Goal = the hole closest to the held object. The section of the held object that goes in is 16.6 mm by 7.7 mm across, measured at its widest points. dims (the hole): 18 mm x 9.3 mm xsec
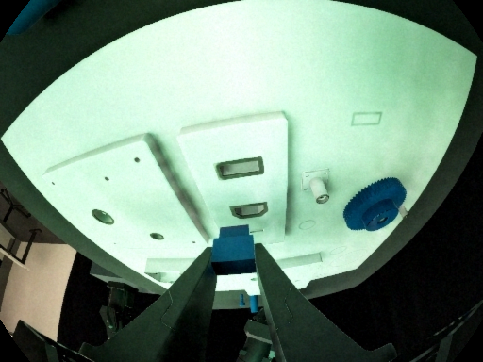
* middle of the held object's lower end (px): (235,230)
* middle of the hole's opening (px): (249,211)
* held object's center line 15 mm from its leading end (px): (234,250)
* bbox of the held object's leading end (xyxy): [220, 224, 249, 236]
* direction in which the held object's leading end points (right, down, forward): [-0.01, -0.47, 0.88]
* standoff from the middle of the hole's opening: 16.1 mm
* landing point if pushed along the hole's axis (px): (234,208)
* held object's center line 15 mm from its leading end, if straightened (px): (236,254)
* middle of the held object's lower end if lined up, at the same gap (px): (251,233)
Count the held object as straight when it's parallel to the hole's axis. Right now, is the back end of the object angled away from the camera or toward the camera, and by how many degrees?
Toward the camera, 17 degrees
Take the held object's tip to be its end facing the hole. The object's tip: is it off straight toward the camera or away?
Away, by 17°.
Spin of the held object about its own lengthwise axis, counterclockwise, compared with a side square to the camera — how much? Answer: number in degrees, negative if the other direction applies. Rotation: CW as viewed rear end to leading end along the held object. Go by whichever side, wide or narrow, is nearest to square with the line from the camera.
11
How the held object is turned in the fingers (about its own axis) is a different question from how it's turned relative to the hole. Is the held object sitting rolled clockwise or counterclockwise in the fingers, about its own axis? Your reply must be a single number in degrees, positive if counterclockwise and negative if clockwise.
2
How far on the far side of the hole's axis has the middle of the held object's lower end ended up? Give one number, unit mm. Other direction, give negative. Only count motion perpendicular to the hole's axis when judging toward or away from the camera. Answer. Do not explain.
-3.7
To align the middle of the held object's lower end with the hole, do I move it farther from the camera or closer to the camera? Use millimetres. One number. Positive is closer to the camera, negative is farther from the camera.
-3.7
